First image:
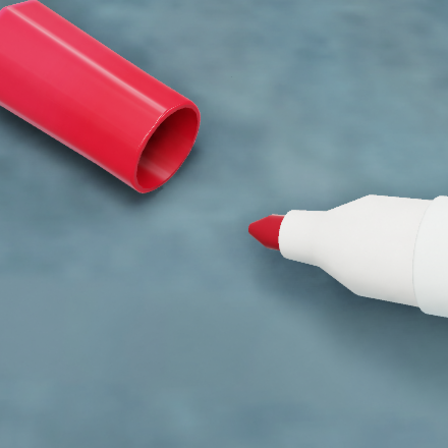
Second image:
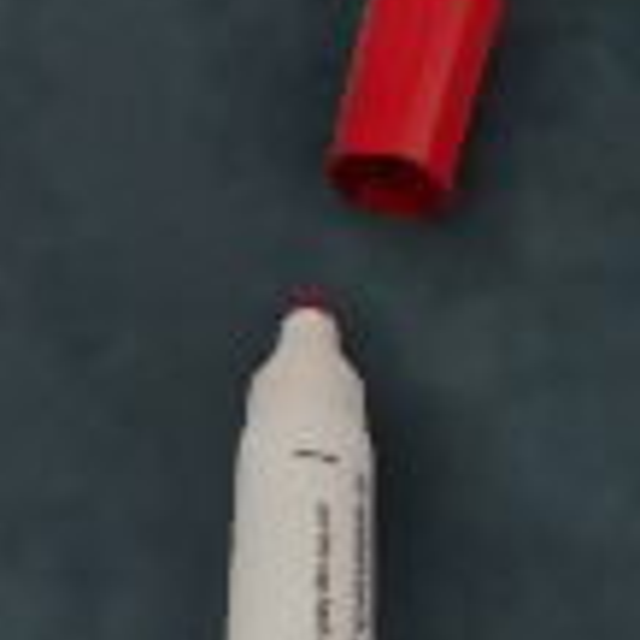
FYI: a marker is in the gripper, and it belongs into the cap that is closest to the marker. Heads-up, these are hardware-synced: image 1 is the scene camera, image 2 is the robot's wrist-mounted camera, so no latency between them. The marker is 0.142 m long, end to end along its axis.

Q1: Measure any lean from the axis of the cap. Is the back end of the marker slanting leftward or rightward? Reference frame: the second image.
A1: It slants rightward.

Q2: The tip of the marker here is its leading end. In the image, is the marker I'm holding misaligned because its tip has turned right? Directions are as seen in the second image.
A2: No

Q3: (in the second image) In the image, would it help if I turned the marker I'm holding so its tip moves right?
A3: Yes

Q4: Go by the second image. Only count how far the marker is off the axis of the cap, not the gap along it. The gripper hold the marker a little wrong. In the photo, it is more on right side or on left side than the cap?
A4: Left side

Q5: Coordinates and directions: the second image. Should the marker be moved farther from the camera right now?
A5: Yes

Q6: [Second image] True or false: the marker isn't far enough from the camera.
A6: True

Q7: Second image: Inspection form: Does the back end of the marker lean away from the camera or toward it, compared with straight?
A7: The back end leans 23° toward the camera.
